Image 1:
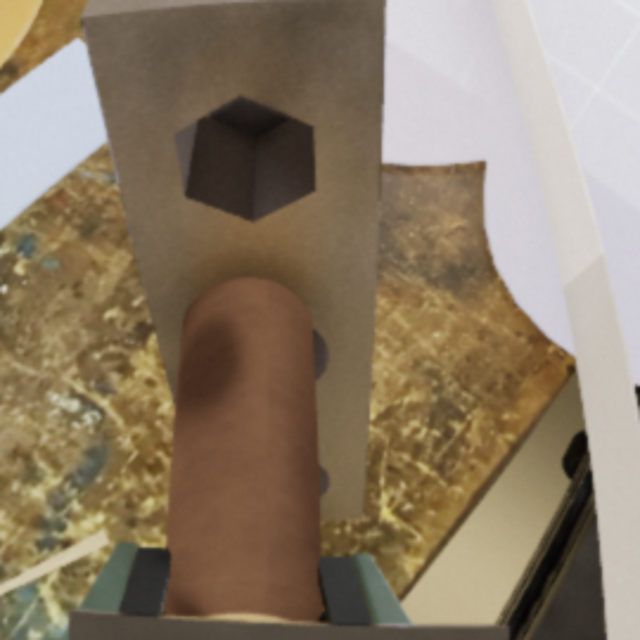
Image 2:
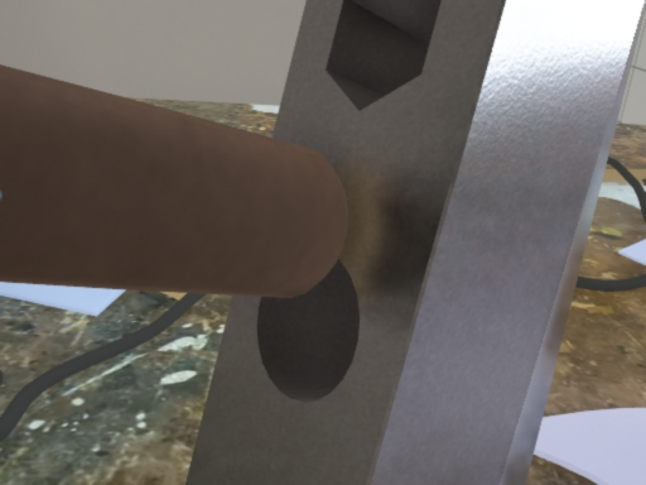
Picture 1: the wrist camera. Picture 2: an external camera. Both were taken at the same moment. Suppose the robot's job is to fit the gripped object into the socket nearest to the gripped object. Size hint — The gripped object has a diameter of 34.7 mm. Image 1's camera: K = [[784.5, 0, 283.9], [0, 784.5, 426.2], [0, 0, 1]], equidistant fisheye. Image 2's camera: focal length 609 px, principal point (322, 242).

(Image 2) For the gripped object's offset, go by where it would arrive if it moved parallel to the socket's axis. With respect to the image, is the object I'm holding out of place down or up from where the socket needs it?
up
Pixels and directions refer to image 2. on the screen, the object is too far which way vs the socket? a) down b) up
b
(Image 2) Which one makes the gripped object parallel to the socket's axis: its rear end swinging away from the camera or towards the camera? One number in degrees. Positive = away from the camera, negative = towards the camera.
1
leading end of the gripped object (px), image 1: (247, 316)
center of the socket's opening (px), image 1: (267, 357)
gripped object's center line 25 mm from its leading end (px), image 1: (246, 389)
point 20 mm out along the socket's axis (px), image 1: (265, 411)
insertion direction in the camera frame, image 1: [0.00, -0.81, 0.59]
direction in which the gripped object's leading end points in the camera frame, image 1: [-0.01, -0.82, 0.57]
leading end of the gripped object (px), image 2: (302, 224)
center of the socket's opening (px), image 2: (303, 322)
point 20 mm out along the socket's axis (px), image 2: (234, 318)
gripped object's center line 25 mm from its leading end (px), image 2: (212, 209)
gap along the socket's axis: 5.0 mm
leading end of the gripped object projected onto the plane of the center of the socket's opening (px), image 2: (318, 227)
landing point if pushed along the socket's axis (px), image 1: (248, 303)
